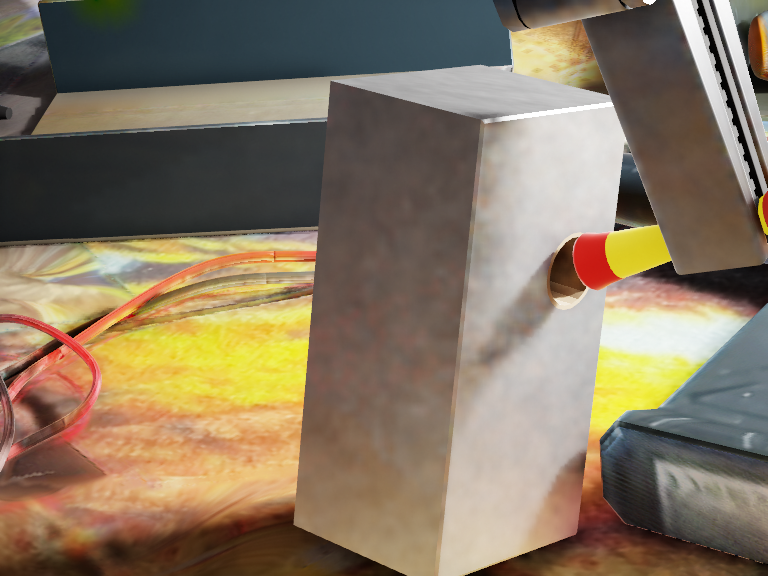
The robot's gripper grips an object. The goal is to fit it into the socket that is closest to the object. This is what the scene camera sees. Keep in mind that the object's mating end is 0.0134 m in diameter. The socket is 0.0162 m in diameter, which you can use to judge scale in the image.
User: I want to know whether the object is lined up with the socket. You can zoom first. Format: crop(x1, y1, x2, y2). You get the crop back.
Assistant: crop(510, 170, 710, 370)
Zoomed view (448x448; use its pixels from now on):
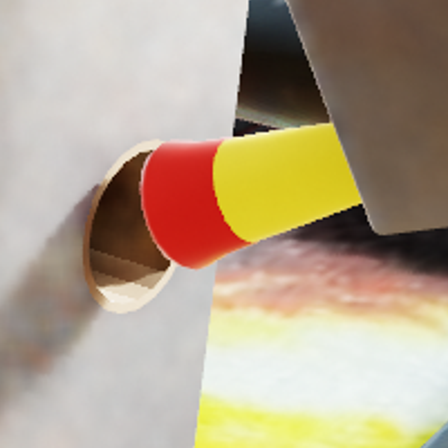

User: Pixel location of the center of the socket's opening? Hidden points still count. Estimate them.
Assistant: (138, 226)

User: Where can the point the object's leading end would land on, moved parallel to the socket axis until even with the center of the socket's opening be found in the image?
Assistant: (133, 198)

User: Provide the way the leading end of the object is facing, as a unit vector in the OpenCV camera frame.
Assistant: [-0.77, 0.21, 0.60]

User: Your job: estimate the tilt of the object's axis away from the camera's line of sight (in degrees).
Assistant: 59°

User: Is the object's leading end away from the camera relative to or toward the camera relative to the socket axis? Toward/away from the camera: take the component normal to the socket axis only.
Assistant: Toward

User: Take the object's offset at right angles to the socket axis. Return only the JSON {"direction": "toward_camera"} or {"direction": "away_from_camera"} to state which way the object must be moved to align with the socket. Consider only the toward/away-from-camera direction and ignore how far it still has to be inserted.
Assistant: {"direction": "away_from_camera"}

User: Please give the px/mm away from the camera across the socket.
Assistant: 5.5

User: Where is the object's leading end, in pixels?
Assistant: (168, 209)

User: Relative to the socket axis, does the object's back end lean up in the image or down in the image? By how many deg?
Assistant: Up, 27°

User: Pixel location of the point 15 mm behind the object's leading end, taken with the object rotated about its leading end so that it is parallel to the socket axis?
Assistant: (287, 245)

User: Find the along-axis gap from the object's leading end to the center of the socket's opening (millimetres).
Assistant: 4.5 mm

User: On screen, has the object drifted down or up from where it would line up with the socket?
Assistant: Up

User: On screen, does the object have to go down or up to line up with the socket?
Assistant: Down

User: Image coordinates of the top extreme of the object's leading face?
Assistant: (163, 147)
